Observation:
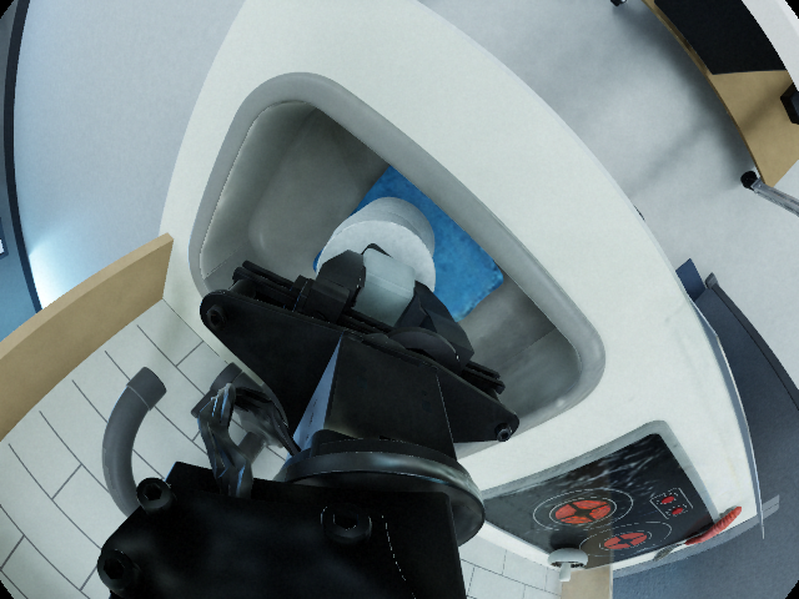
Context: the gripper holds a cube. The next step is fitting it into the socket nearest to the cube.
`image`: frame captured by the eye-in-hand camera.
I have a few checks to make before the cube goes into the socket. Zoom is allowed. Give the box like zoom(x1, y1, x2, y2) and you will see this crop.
zoom(290, 210, 430, 350)
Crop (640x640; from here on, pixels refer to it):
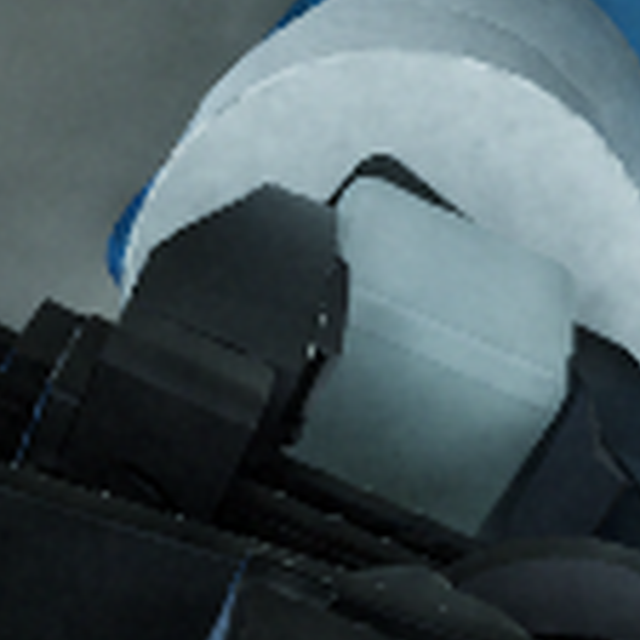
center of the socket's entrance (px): (394, 325)
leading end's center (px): (419, 311)
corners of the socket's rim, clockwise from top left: (376, 142), (580, 309), (410, 493), (208, 341)
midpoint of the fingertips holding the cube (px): (402, 372)
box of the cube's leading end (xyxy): [265, 163, 582, 445]
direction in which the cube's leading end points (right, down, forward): [0.05, -0.55, 0.83]
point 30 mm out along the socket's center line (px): (392, 444)
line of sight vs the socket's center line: 20 deg
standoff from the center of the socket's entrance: 2.6 mm
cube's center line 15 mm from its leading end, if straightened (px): (421, 364)
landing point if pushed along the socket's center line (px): (419, 302)

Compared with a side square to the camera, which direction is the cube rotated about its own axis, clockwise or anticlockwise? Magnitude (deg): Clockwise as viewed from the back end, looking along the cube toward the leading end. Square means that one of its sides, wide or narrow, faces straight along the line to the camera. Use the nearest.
15 deg clockwise

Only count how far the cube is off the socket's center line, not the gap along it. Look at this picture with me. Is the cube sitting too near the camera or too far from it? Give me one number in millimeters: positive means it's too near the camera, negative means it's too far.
+2.4 mm

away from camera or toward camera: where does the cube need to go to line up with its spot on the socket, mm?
away from camera, 2.4 mm

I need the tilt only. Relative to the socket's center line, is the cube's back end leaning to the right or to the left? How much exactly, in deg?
6 deg left

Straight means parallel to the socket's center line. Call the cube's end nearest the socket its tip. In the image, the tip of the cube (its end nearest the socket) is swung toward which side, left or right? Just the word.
right

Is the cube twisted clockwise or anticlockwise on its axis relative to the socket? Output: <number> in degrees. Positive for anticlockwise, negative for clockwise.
+15

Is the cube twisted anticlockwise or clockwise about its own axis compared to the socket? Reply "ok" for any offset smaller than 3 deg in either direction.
anticlockwise

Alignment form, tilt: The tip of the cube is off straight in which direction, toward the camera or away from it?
The tip is off straight by 11° toward the camera.
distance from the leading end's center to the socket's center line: 3.6 mm
